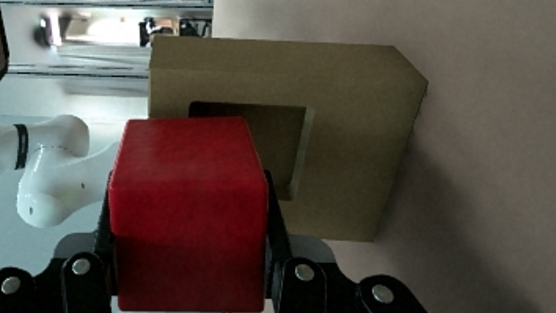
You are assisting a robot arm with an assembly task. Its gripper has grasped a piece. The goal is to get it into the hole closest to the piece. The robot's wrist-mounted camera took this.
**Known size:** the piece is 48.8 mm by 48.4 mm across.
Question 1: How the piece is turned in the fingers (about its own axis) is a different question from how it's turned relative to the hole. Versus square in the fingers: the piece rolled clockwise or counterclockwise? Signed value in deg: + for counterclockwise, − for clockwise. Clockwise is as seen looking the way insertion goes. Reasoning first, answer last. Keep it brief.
Across its leading end, its midline runs from (129, 170) to (244, 168)
Square in the fingers, that would run from (129, 169) to (244, 170)
So it's rolled about 1° counterclockwise
=> +1
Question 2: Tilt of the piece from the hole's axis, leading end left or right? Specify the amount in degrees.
2° left
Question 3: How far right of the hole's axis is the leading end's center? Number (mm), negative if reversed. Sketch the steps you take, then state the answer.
Leading end at (186, 169), hole at (245, 153)
Gap along the axis ≈ 9.8 mm
Pushed straight in, it lands at (186, 154)
Its miss has a component of 58.3 px left
Scale that way ≈ 2.3 px/mm
Offset = 58.3 / 2.3 = 25.3 mm
=> -25.3
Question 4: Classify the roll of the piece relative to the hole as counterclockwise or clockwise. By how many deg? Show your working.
Across its leading end, its midline runs from (129, 170) to (244, 168)
Matched to the hole, that would run from (129, 166) to (244, 172)
So it's rolled about 4° counterclockwise
=> 4° counterclockwise
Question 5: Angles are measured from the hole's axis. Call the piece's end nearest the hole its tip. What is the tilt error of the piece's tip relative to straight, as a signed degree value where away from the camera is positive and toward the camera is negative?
+11°
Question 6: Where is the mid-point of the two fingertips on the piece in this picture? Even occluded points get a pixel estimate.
(188, 183)
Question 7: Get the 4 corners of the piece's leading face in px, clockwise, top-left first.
(126, 117), (245, 115), (243, 218), (133, 219)
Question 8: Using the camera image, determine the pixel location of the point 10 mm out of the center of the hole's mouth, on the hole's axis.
(247, 169)
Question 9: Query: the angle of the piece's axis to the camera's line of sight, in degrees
31
